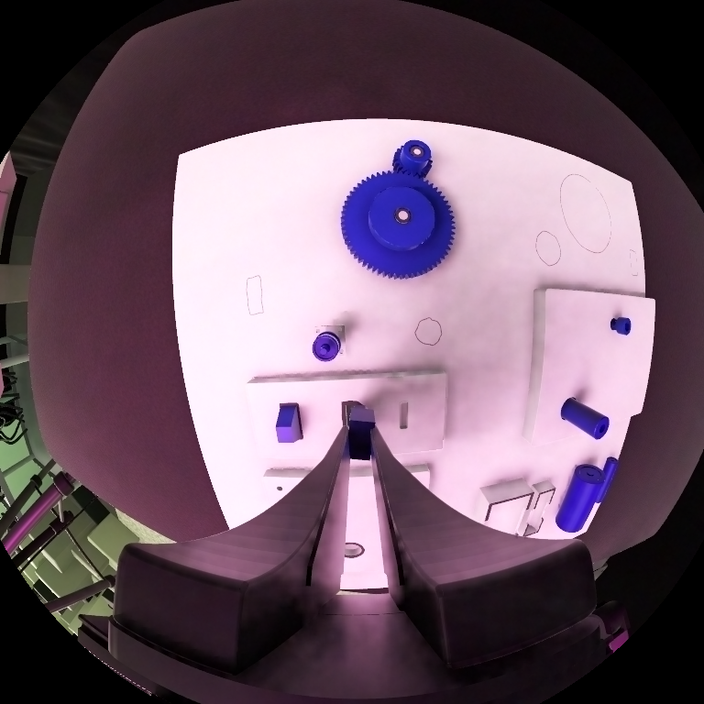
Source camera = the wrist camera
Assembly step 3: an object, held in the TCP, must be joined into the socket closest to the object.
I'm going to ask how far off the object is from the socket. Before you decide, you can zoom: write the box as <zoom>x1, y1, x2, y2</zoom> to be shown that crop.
<zoom>310, 370, 410, 470</zoom>
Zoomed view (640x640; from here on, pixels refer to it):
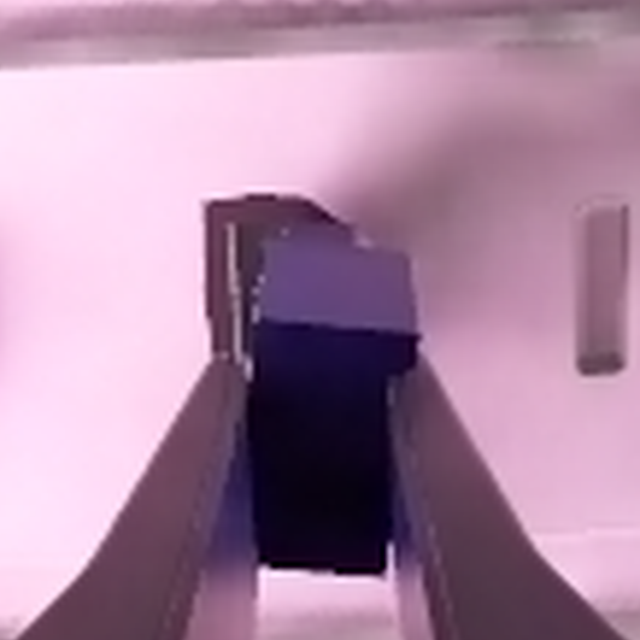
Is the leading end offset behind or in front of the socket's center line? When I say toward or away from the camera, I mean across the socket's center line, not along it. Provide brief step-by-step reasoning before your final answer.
Leading end at (323, 310), socket at (287, 315)
Gap along the axis ≈ 3.6 mm
Pushed straight in, it lands at (322, 294)
Its miss has a component of 21.0 px toward the viewer
Scale that way ≈ 10.11 px/mm
Offset = 21.0 / 10.11 = 2.1 mm
Answer: In front
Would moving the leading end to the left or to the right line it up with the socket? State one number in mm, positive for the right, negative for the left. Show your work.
Leading end at (323, 310), socket at (287, 315)
Gap along the axis ≈ 3.6 mm
Pushed straight in, it lands at (322, 294)
Its miss has a component of 35.8 px to the right
Scale that way ≈ 11.22 px/mm
Offset = 35.8 / 11.22 = 3.2 mm
Answer: -3.2
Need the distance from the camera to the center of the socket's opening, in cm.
15.9 cm
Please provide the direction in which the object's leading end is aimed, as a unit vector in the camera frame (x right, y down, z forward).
[0.03, -0.17, 0.98]
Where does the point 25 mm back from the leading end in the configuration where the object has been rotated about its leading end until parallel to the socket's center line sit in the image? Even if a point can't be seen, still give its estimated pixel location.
(329, 448)
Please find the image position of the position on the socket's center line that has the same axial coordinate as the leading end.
(287, 332)
